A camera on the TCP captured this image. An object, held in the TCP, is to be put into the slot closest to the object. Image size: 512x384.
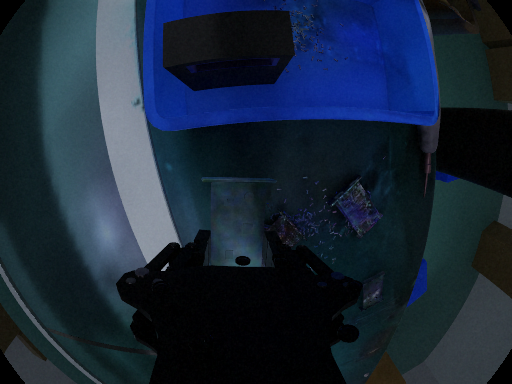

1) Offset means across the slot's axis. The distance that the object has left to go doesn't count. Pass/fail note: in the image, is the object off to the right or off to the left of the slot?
Off to the left
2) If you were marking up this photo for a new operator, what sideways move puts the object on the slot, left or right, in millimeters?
Right, 2 mm
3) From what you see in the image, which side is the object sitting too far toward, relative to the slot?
The left
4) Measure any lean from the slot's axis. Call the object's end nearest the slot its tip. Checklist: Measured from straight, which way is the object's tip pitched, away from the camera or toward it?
The tip is pitched 7° away from the camera.
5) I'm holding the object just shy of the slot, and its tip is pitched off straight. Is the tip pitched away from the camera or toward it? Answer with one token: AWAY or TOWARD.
AWAY
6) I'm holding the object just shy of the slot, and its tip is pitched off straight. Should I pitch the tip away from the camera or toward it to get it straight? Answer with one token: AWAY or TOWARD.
TOWARD
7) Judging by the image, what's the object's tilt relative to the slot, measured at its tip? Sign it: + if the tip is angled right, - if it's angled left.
8°
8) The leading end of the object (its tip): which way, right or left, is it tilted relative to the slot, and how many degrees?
Right, 8°
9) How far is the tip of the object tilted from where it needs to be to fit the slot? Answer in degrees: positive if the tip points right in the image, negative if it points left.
+8°
